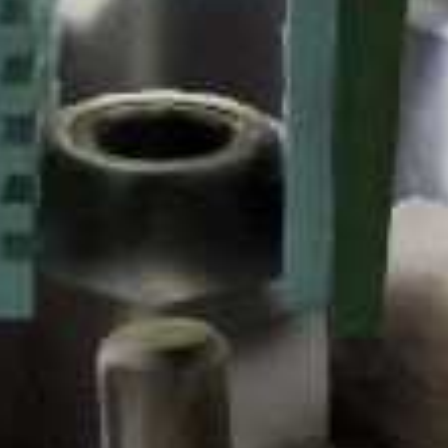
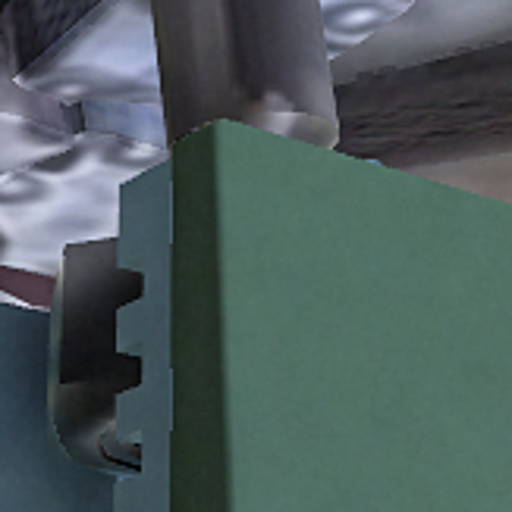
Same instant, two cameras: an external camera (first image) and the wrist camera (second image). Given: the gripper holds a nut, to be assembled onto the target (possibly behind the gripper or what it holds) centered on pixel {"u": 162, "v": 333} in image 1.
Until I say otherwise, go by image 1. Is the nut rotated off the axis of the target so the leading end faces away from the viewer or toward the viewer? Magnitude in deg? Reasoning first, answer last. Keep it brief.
Leading end at (160, 248)
10 mm back along its center line: (160, 110)
If it were straight, that would be at (152, 105)
The difference has a component of 4.2 px toward the viewer
At about 3.63 px/mm, that's 4.2 / 3.63 = 1.2 mm
Its back end leans asin(1.2 / 10) = 7° that way, so its leading end points away from the viewer
Answer: 7° away
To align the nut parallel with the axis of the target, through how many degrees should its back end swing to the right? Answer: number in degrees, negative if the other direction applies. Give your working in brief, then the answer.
Leading end at (160, 248)
10 mm back along its center line: (160, 110)
If it were straight, that would be at (152, 105)
The difference has a component of 7.0 px to the right
At about 14.9 px/mm, that's 7.0 / 14.9 = 0.5 mm
Its back end leans asin(0.5 / 10) = 3° that way, so its leading end points to the left
Answer: -3
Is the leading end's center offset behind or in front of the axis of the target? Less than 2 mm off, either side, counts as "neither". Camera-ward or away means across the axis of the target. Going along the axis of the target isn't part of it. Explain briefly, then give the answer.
Image 1: leading end at (160, 248), target at (162, 333)
Image 2: leading end at (223, 286), target at (255, 165)
Let g be the gap along the axis, d the offset away from image 1's camera, and s the offset to the right in image 1
s ≈ 0.1 mm
In image 1 it looks 5.7 mm out along the axis: 0.95 g + 0.3 d = 5.7
In image 2 it looks -2.4 mm across the axis (right is positive): 0.8 d - 0.61 s = -2.4
Solving: g = 6.9 mm, d = -2.9 mm
Answer: In front
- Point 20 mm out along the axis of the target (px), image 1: (147, 50)
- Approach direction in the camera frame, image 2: [-0.12, -0.91, 0.39]
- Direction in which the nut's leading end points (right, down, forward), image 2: [0.00, -0.91, 0.42]
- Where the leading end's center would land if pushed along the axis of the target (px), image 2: (207, 160)
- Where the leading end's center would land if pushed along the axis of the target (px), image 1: (165, 346)
